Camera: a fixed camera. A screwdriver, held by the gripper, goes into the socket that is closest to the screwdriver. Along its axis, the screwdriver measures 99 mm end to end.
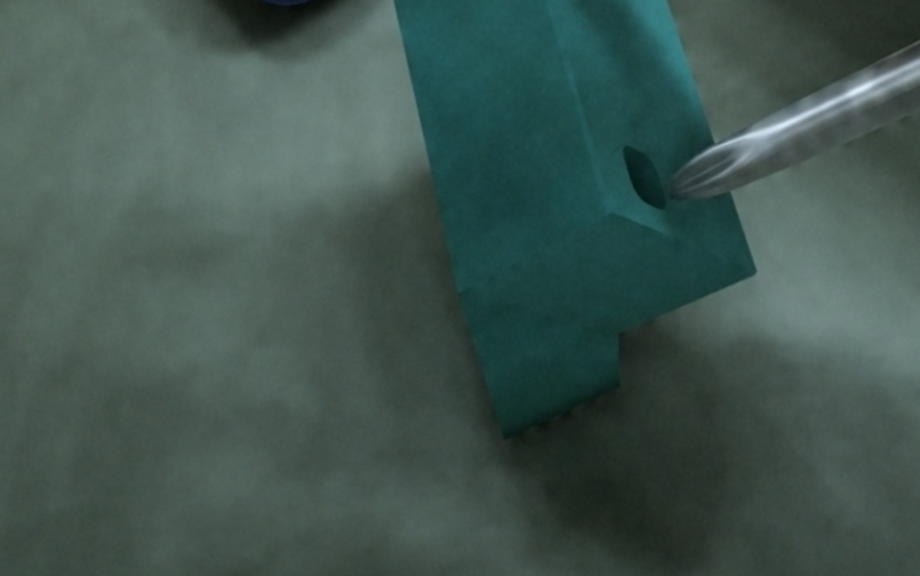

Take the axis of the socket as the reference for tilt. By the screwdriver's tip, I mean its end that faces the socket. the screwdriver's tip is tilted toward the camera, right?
no
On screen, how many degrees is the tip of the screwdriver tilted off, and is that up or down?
2°, up
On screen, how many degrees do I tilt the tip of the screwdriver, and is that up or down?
2°, down
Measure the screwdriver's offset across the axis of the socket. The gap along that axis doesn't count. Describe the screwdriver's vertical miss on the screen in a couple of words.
Too far down
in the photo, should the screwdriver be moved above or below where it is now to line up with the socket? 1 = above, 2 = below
1
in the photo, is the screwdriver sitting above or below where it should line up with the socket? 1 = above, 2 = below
2
